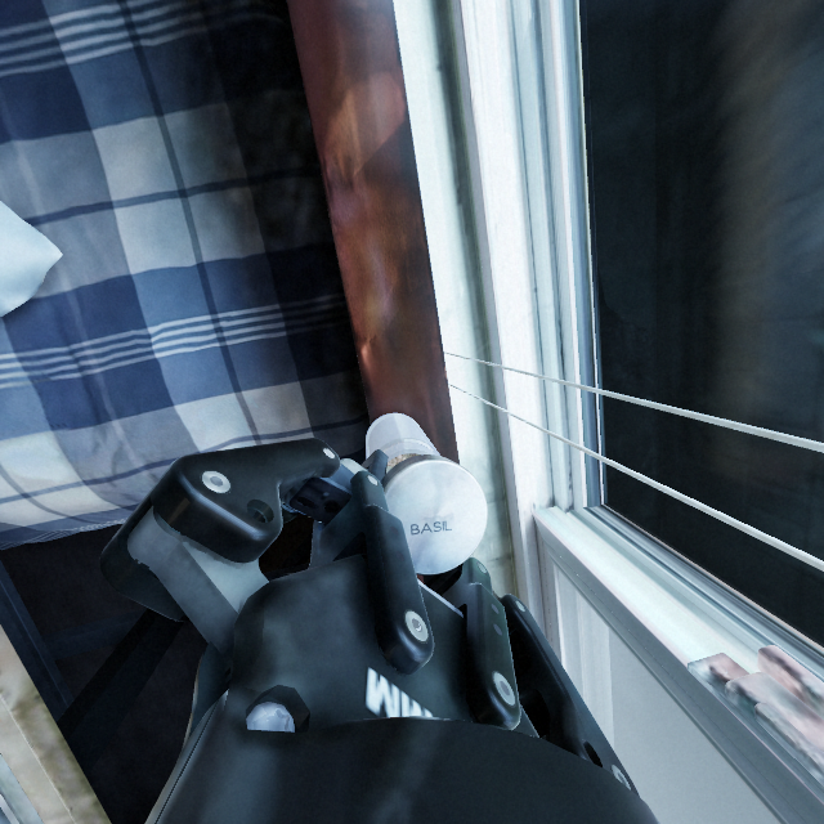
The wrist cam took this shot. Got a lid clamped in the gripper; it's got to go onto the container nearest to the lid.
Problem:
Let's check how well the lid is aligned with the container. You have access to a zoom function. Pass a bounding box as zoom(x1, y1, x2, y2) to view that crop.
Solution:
zoom(300, 390, 510, 600)
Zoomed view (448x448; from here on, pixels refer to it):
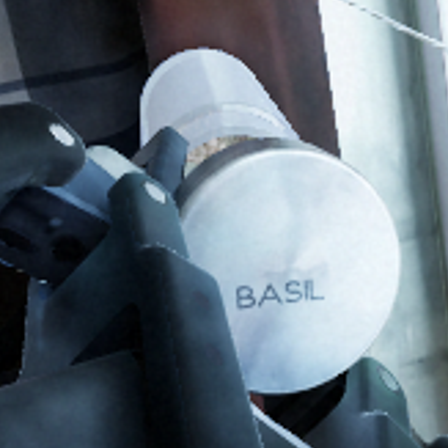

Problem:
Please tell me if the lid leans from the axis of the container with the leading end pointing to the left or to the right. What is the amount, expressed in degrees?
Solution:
7° left

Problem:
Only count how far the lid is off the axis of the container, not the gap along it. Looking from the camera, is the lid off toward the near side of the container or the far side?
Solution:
Near side

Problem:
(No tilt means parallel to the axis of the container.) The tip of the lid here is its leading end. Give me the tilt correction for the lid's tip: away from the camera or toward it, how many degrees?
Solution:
Toward the camera, 8°

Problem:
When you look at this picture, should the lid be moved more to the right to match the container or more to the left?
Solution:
left
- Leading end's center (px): (266, 250)
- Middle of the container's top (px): (234, 204)
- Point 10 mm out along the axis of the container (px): (240, 222)
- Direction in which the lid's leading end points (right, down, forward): [-0.21, -0.02, 0.98]
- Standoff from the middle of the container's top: 31.9 mm
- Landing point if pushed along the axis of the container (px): (243, 187)
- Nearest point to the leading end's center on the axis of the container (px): (256, 270)
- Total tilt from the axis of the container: 11°
